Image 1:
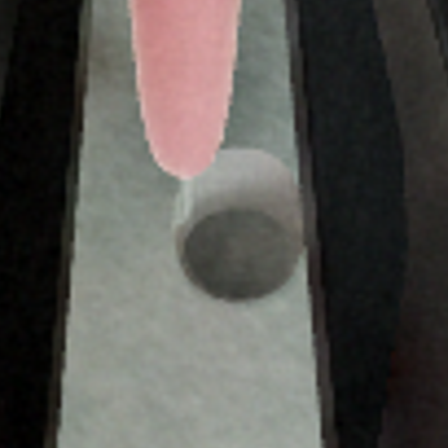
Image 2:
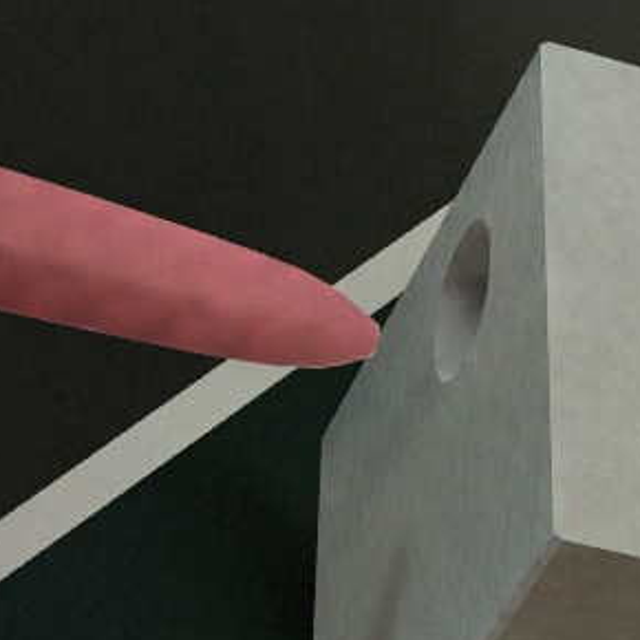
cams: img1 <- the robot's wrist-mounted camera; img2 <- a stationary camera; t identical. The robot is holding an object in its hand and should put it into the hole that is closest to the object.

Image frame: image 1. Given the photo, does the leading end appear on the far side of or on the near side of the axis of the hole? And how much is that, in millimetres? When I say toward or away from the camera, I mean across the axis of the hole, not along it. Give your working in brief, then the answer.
Image 1: leading end at (185, 164), hole at (238, 221)
Image 2: leading end at (374, 340), hole at (461, 299)
Let g be the gap along the axis, d the offset away from image 1's camera, and s the offset to the right in image 1
s ≈ -5.9 mm
In image 1 it looks 4.3 mm out along the axis: 0.43 g + 0.9 d + 0.03 s = 4.3
In image 2 it looks 6.2 mm out along the axis: 0.96 g + 0.19 d + 0.19 s = 6.2
Solving: g = 7.3 mm, d = 1.5 mm
Final answer: far side, 1.5 mm

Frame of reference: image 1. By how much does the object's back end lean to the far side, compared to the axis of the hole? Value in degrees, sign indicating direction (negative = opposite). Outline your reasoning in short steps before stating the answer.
If it were straight, the object would be seen about 27° from end-on
It's seen about 26° from end-on
Its back end leans 27 - 26 = 1° to the near side, so its leading end points to the far side
Final answer: -1
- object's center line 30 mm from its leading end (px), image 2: (29, 248)
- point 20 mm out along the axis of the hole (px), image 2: (239, 243)
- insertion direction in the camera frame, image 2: [0.92, 0.26, 0.28]
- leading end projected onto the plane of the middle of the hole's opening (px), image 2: (456, 361)
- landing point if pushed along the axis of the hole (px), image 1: (185, 206)

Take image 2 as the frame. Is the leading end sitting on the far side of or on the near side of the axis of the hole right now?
near side

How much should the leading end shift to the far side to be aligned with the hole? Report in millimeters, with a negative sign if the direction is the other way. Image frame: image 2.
3.2
